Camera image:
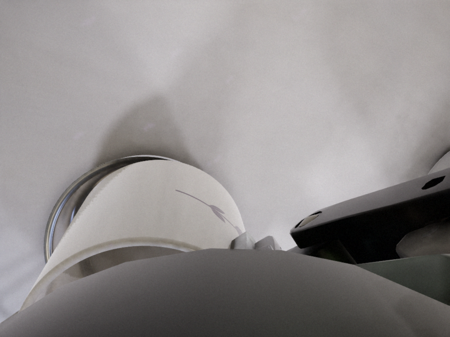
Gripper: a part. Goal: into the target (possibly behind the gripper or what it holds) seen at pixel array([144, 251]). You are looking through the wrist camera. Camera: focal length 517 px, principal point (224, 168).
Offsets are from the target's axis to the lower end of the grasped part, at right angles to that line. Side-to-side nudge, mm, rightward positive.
-6.9 mm
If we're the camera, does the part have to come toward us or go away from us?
away from us
